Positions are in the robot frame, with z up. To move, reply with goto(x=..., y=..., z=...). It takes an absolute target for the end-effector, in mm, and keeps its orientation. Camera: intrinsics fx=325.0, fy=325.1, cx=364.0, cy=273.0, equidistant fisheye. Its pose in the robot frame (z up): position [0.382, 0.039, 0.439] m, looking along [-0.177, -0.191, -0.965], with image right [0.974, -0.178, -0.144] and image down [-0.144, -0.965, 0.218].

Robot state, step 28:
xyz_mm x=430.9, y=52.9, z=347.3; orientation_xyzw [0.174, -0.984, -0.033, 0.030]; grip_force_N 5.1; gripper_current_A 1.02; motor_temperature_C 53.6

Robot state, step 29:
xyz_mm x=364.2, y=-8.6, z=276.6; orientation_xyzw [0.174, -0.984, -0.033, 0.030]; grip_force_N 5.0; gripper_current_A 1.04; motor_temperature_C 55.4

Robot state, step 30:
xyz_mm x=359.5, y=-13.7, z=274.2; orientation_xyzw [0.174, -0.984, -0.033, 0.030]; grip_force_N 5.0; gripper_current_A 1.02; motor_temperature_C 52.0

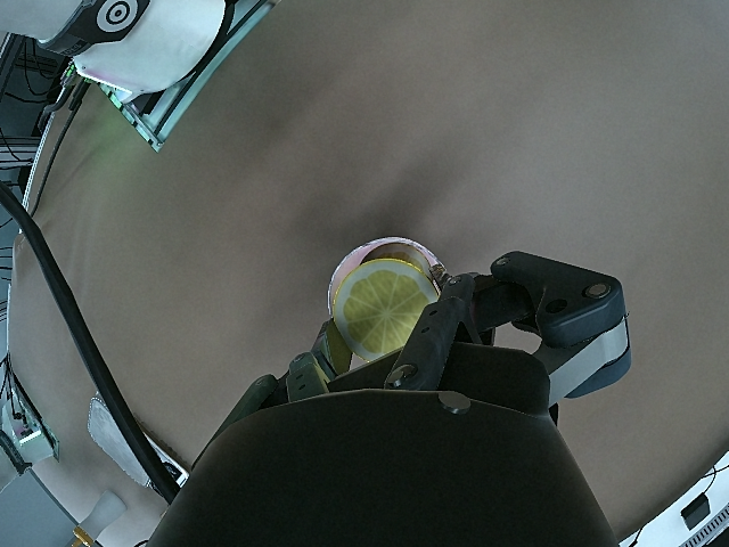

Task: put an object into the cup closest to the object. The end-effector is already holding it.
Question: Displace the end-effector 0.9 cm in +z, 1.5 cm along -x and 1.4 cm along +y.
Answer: goto(x=344.5, y=0.3, z=283.2)
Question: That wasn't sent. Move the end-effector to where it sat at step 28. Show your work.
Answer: Now at x=359.5, y=-13.7, z=274.2
Move by x=71.4, y=66.6, z=73.1
x: 359.5 + 71.4 = 430.9
y: -13.7 + 66.6 = 52.9
z: 274.2 + 73.1 = 347.3
Answer: goto(x=430.9, y=52.9, z=347.3)
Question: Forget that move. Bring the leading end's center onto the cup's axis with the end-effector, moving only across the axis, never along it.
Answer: goto(x=360.1, y=-14.1, z=274.2)
